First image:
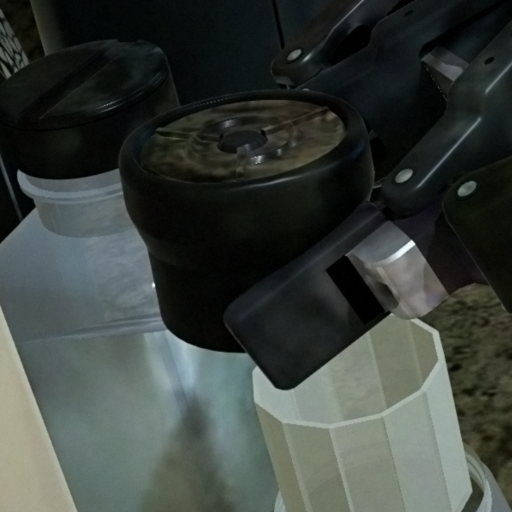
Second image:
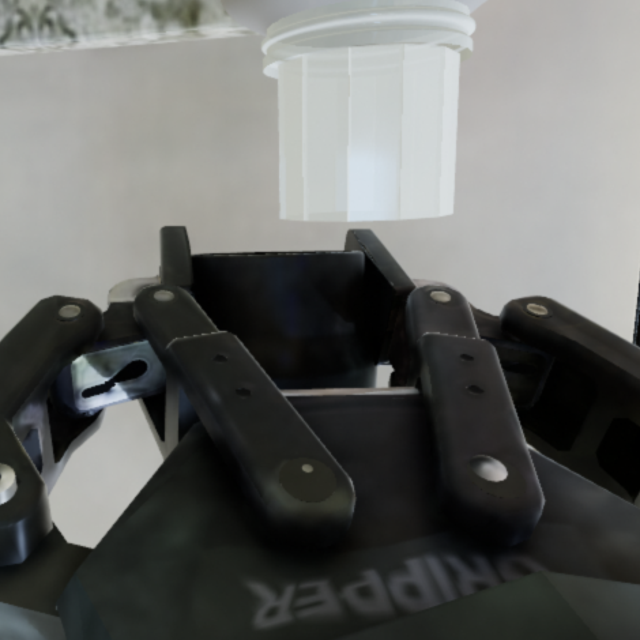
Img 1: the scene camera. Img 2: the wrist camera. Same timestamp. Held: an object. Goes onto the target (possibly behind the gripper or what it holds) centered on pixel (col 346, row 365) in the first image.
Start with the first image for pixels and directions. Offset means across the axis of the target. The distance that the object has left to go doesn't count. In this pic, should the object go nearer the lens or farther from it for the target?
Nearer
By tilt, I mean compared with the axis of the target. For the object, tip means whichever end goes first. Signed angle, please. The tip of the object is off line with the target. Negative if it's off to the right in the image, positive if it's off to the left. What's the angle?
5.3°
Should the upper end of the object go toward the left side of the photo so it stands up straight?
Yes
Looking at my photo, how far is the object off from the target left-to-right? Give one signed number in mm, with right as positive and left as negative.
-12.4 mm
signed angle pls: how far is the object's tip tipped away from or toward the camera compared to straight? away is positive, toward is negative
-2.1°
